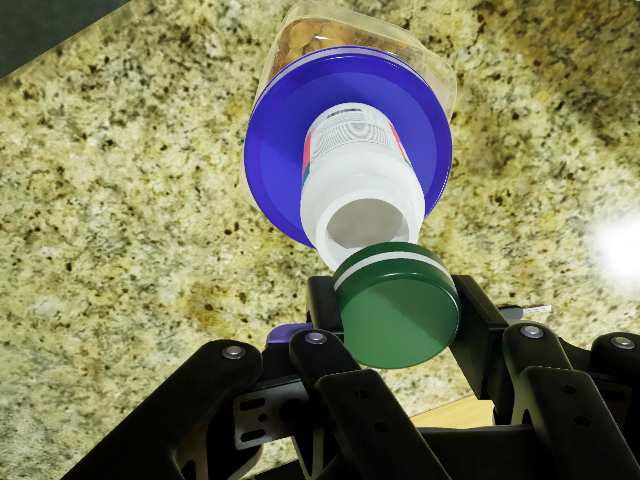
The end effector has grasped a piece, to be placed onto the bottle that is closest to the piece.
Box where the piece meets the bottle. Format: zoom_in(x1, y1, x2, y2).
zoom_in(280, 100, 510, 330)
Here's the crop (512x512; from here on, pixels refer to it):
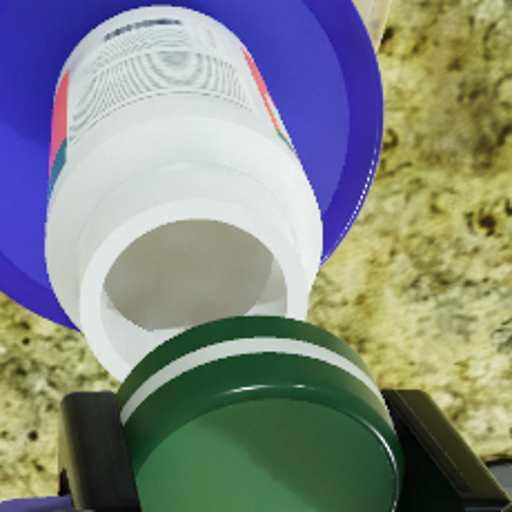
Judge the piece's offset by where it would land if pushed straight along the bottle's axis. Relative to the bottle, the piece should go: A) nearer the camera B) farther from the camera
A
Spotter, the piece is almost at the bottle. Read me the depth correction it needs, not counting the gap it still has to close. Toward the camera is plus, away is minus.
+2 mm
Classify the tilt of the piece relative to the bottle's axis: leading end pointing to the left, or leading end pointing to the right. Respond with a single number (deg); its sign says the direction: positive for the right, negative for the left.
-1
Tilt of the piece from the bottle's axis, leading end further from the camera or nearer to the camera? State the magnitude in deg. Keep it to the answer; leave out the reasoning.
Nearer, 7°
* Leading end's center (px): (243, 428)
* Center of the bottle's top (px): (193, 305)
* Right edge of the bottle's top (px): (308, 282)
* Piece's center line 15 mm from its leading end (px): (260, 502)
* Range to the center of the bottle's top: 20.2 cm
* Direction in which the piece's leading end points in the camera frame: [-0.04, -0.56, 0.83]
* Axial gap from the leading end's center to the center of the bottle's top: 36 mm
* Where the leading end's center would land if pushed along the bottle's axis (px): (217, 309)
